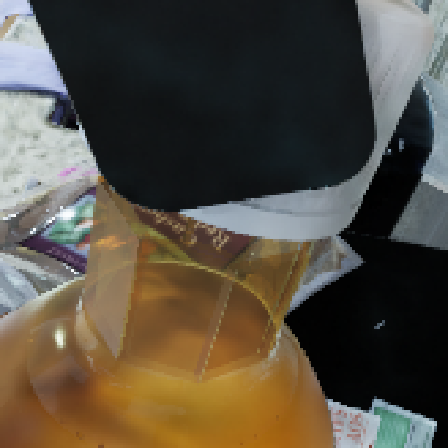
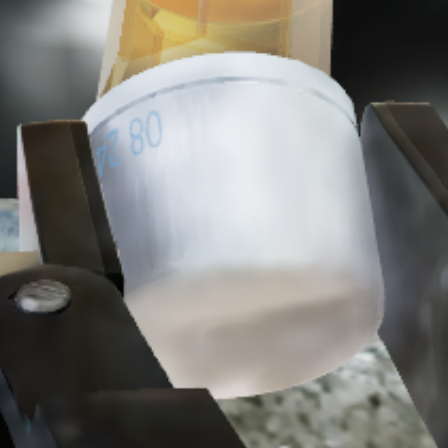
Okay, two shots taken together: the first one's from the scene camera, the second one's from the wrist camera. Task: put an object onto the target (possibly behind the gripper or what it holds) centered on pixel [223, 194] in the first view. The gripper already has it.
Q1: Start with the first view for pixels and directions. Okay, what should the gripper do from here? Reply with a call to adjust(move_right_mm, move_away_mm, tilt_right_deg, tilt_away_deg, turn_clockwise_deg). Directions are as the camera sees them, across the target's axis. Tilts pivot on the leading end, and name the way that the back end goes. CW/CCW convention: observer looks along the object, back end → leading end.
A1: adjust(0.1, -0.6, -3, -10, 0)
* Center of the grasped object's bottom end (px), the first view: (230, 162)
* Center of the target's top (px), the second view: (209, 111)
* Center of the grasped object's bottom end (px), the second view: (212, 140)
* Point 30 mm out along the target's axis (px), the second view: (190, 337)
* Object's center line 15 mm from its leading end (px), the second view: (228, 257)
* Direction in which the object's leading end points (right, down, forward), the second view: [-0.01, -0.81, 0.59]
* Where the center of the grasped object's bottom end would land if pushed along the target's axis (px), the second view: (215, 111)
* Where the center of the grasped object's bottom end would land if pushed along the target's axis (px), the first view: (222, 191)
